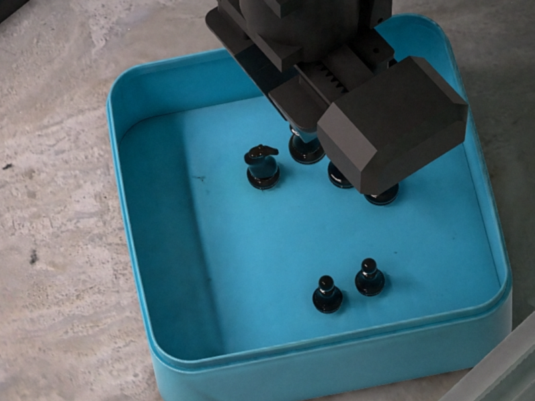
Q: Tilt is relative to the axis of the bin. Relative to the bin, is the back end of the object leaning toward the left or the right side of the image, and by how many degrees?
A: Toward the left side, 4 degrees

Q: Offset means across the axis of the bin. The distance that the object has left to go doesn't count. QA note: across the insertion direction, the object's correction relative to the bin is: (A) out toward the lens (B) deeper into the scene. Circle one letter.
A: A

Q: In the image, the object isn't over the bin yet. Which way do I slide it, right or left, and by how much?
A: Left, 5 mm

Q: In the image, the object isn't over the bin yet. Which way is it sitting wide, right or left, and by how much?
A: Right, 5 mm

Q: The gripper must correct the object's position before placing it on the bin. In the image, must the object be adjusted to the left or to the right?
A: To the left
